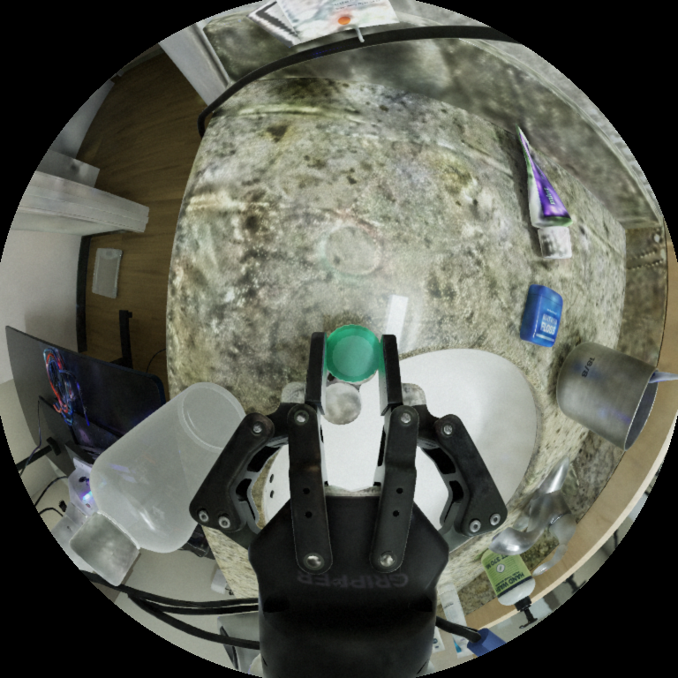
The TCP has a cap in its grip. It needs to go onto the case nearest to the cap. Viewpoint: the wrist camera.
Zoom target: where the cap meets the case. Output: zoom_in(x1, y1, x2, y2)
zoom_in(290, 240, 450, 400)
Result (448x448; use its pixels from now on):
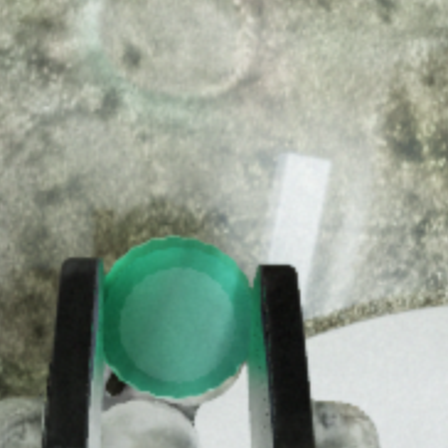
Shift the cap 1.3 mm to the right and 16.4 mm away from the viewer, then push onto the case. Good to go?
No. Tilt the cap's tail end 3° away from the viewer, pivoting on its leading end. Then make that move, and guide it straight on.
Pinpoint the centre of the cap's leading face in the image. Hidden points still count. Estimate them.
[174, 315]
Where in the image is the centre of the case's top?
[191, 353]
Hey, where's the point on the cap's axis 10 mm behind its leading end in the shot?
[177, 325]
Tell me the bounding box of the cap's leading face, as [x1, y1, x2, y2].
[94, 234, 253, 391]
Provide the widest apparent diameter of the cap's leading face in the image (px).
159 px
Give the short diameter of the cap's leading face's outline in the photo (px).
156 px
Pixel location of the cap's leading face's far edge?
[194, 388]
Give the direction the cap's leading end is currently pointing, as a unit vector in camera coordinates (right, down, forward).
[0.00, -0.14, 0.99]
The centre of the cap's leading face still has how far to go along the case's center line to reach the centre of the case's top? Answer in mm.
22.8 mm
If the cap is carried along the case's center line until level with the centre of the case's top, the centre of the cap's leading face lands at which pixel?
[168, 290]
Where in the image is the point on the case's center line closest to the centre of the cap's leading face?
[200, 387]
